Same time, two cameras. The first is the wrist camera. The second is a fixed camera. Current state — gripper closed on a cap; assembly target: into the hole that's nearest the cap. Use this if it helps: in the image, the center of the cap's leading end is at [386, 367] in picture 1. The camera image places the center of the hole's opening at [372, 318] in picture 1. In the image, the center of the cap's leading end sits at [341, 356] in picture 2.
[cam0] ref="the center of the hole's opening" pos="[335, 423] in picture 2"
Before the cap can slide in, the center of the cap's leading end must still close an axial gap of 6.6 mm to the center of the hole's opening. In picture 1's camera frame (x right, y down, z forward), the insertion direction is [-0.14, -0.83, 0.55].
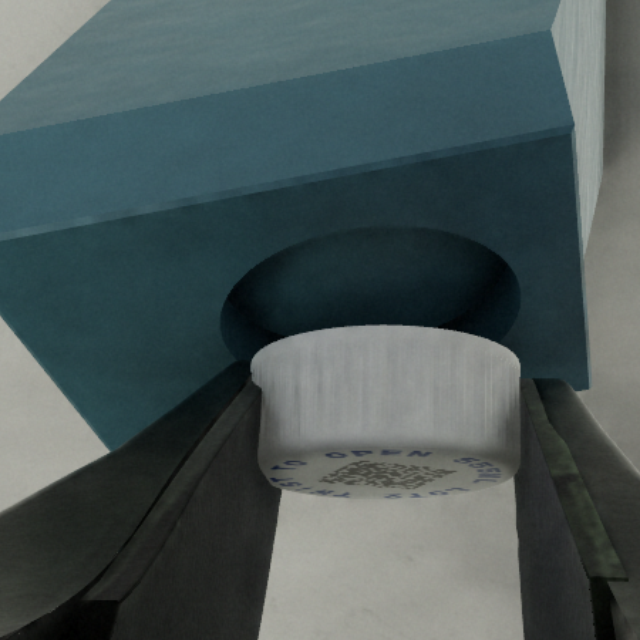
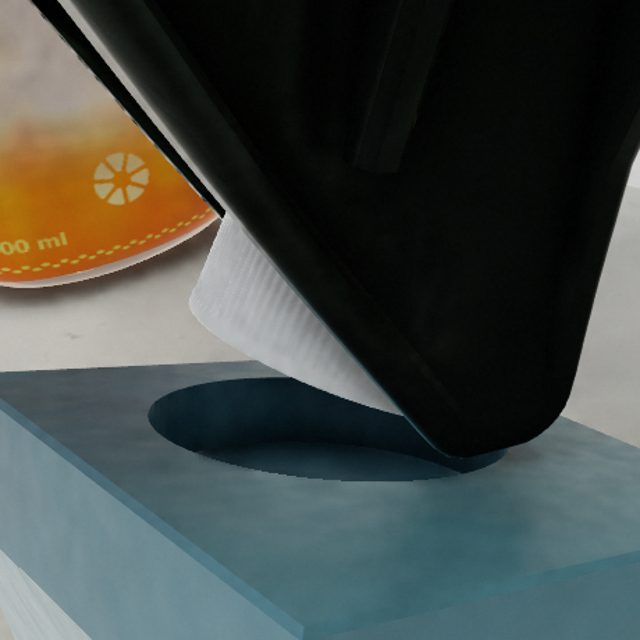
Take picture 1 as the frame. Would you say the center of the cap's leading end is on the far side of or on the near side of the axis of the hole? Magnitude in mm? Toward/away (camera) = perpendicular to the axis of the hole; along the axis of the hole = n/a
0 mm
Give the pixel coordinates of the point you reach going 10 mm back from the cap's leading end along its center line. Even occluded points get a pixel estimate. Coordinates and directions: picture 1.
[385, 453]
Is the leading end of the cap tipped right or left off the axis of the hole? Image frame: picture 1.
right
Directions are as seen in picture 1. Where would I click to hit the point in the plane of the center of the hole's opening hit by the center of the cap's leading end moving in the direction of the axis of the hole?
[380, 318]
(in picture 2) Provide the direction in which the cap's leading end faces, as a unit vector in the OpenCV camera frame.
[-0.41, 0.90, 0.14]
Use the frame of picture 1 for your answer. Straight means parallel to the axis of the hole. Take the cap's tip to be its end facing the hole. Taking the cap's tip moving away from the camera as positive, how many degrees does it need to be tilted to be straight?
14°
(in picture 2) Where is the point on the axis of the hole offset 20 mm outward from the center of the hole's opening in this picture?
[356, 223]
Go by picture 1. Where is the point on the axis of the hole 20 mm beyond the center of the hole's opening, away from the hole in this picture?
[391, 473]
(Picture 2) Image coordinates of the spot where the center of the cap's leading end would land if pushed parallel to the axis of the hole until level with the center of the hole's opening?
[334, 420]
